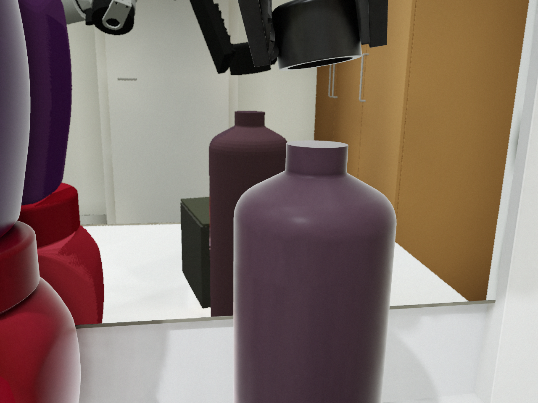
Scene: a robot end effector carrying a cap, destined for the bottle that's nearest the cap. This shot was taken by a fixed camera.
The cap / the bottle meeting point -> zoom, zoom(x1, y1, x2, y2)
zoom(230, 0, 430, 200)
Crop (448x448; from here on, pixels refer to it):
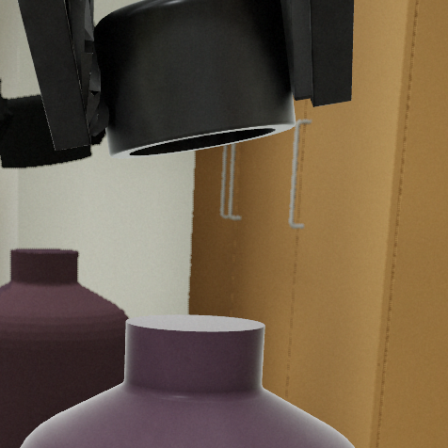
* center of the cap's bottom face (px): (201, 142)
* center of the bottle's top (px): (195, 322)
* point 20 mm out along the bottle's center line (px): (199, 213)
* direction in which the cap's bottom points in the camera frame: [0.15, 0.97, 0.18]
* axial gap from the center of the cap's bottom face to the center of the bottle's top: 33 mm
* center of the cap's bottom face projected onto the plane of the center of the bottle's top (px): (194, 321)

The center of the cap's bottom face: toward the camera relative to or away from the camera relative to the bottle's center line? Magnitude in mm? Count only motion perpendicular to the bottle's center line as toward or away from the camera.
away, 2 mm

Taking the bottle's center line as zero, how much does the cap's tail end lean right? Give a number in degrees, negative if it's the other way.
-10

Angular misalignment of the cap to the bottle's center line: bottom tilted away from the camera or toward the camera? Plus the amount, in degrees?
toward, 2°

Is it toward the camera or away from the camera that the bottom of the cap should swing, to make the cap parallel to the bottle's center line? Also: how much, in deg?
away, 2°

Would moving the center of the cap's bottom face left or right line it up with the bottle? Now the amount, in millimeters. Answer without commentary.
0 mm
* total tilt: 10°
